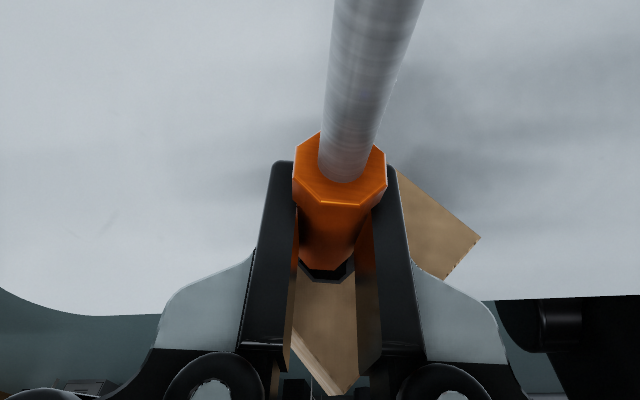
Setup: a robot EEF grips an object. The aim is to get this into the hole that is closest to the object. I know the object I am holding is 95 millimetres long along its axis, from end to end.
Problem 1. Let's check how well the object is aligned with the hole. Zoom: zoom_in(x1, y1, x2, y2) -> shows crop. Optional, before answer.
zoom_in(180, 40, 510, 370)
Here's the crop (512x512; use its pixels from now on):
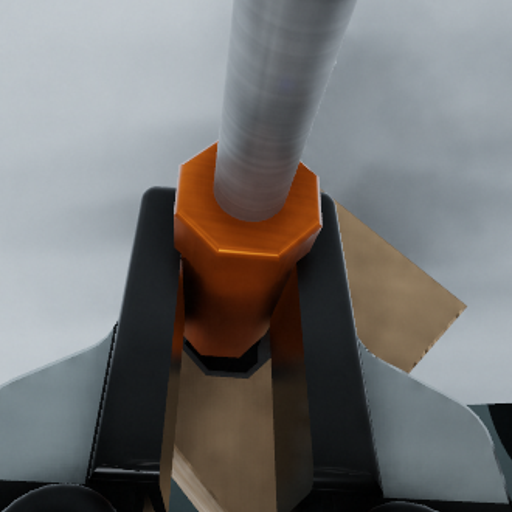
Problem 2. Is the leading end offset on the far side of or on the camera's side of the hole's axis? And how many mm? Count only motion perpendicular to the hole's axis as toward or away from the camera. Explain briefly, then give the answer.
Leading end at (221, 314), hole at (228, 330)
Gap along the axis ≈ 9.9 mm
Pushed straight in, it lands at (216, 336)
Its miss has a component of 8.7 px towards the camera
Scale that way ≈ 4.58 px/mm
Offset = 8.7 / 4.58 = 1.9 mm
Final answer: Camera's side, 1.9 mm
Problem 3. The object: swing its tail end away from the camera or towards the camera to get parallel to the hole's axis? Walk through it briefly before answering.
If it were straight, the object would be seen about 26° from end-on
It's seen about 20° from end-on
Its tail end leans 26 - 20 = 6° towards the camera, so its leading end points away from the camera
Final answer: Away
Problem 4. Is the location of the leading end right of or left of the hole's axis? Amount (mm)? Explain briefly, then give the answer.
Leading end at (221, 314), hole at (228, 330)
Gap along the axis ≈ 9.9 mm
Pushed straight in, it lands at (216, 336)
Its miss has a component of 10.0 px left
Scale that way ≈ 4.94 px/mm
Offset = 10.0 / 4.94 = 2.0 mm
Final answer: Left, 2.0 mm
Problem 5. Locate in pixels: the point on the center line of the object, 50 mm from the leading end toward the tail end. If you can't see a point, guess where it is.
(264, 125)
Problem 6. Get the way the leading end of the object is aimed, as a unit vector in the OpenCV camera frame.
[-0.07, 0.46, 0.88]
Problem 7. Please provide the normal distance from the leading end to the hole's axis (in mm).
2.8 mm
